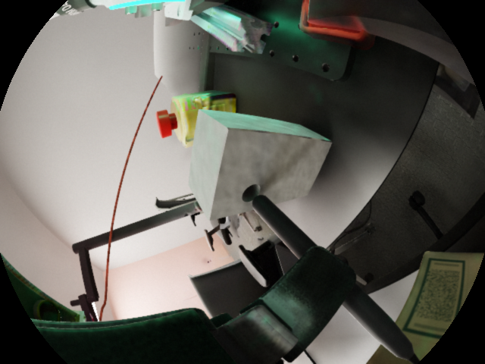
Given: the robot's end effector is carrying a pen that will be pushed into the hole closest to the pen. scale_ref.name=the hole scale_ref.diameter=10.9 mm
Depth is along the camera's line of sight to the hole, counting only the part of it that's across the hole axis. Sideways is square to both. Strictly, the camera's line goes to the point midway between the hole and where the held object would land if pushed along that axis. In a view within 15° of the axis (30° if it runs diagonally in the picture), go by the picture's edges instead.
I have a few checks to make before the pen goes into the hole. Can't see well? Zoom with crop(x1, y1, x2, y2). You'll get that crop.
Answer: crop(220, 150, 320, 250)
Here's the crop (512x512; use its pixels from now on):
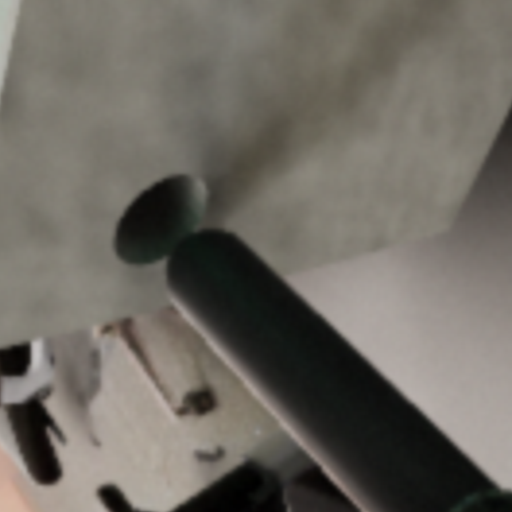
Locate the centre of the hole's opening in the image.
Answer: (161, 221)
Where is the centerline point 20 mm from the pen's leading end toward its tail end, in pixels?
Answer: (320, 387)
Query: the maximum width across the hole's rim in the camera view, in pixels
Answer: 112 px
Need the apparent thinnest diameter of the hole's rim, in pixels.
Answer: 65 px
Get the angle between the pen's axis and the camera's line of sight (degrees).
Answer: 53 deg
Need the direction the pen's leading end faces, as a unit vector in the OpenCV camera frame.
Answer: [-0.50, -0.50, 0.71]
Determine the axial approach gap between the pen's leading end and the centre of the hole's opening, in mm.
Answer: 2.6 mm
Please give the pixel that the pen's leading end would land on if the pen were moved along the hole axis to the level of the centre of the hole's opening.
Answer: (179, 242)
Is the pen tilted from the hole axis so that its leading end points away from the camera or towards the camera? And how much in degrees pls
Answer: Away, 4 deg
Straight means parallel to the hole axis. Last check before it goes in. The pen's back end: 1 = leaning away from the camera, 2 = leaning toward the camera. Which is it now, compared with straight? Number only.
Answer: 2
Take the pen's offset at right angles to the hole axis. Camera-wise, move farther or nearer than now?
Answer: Nearer
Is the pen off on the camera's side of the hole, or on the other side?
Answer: the other side
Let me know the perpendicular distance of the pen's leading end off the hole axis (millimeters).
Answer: 4.8 mm
